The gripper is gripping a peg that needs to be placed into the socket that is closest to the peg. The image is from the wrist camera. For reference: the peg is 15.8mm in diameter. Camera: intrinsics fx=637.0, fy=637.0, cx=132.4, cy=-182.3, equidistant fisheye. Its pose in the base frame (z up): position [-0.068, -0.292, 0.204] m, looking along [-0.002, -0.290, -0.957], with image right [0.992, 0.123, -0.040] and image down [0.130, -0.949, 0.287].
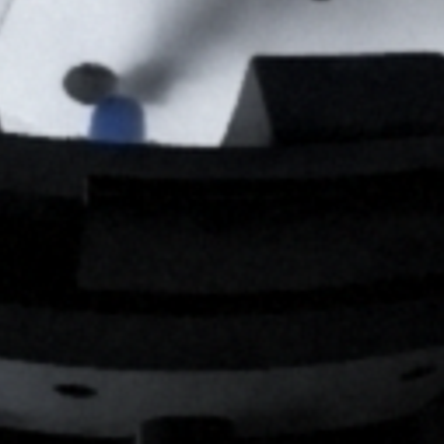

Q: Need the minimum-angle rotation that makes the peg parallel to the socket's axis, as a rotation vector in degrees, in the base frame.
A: [20, 1, 0]

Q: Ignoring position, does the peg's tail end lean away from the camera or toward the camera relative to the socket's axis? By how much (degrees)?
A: Toward, 20°

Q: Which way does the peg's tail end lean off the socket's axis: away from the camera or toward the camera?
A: Toward

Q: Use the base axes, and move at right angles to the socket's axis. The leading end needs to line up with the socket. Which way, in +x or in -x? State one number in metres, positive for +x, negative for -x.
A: -0.0089

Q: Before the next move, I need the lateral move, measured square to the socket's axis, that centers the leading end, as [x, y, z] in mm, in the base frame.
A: [-8.9, 5.3, 0.0]

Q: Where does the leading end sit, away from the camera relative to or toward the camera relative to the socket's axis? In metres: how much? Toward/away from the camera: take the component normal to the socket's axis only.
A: Away, 0.0055 m

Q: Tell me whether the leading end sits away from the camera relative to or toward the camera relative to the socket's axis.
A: Away
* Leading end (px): [118, 119]
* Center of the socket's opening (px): [91, 85]
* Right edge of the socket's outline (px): [120, 88]
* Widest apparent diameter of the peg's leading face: 55 px
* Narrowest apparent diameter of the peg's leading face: 48 px
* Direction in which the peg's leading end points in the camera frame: [0.01, 0.06, 1.00]
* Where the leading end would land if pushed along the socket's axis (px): [119, 102]
